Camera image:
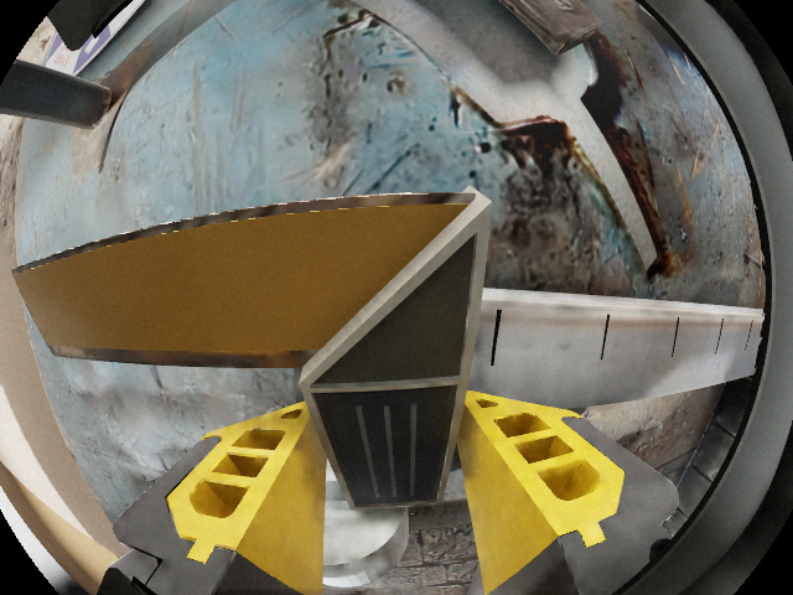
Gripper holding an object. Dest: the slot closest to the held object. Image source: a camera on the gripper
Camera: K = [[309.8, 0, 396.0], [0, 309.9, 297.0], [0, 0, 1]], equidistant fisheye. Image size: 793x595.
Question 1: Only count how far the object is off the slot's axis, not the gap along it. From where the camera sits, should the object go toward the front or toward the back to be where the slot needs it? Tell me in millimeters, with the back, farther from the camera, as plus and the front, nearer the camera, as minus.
+10 mm

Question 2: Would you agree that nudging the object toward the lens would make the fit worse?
Yes

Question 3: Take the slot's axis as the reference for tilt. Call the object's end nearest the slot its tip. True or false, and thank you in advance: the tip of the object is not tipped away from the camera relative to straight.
False

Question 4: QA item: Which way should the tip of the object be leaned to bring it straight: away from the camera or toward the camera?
The tip should be leaned 8° toward the camera.

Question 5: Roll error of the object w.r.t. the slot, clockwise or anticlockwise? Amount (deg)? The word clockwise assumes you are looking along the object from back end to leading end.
Anticlockwise, 2 degrees

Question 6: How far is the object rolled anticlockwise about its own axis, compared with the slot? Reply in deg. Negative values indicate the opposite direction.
2

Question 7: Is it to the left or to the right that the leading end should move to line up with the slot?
Left

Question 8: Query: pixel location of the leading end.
(395, 493)

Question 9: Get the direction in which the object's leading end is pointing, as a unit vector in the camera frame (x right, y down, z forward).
[0.03, 0.85, 0.53]

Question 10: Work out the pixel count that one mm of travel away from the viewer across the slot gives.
1.7

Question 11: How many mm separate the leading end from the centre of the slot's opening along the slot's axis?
3 mm

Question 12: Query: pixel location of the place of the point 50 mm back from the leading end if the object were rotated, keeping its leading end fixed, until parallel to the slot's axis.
(386, 421)

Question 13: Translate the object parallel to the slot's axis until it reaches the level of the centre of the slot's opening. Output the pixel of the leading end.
(395, 497)

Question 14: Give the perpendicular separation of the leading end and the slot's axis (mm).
31 mm
